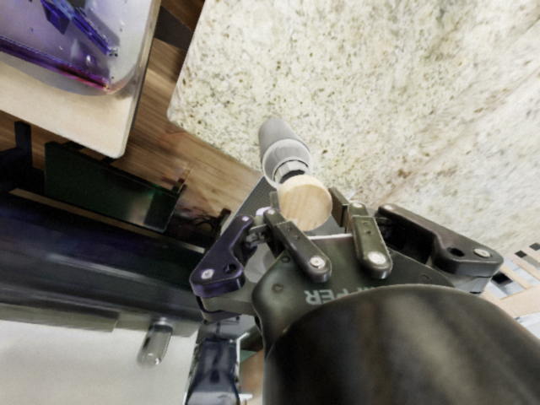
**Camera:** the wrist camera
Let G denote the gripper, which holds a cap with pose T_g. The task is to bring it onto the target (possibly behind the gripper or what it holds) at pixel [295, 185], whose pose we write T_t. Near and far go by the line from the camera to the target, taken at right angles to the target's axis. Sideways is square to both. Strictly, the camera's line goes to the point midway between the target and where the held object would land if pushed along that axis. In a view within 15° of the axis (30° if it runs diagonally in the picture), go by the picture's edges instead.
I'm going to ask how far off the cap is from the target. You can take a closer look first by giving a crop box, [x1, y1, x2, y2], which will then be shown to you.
[250, 150, 350, 250]
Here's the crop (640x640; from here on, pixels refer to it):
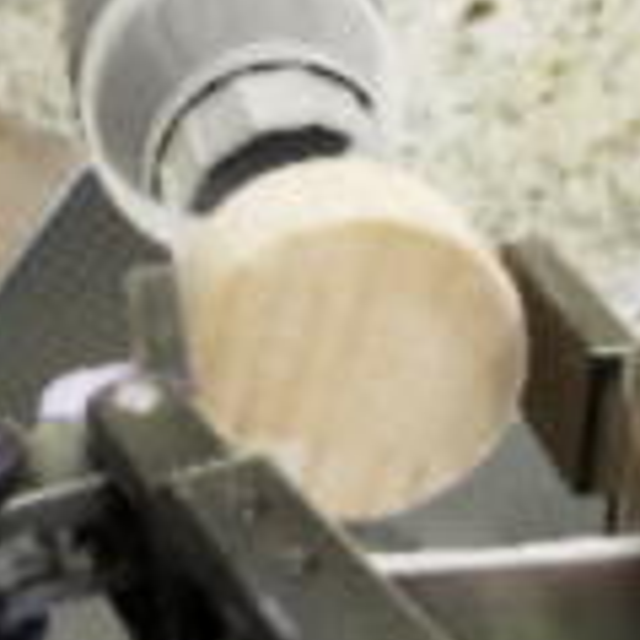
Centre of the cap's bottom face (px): (324, 310)
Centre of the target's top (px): (292, 227)
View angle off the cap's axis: 27°
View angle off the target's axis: 32°
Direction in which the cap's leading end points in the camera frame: [-0.03, -0.43, 0.90]
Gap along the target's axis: 26 mm
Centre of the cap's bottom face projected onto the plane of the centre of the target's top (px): (291, 230)

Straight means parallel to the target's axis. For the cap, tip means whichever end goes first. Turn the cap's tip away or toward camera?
toward

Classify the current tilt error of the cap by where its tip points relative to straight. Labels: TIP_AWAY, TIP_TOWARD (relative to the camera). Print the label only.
TIP_AWAY
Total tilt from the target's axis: 9°
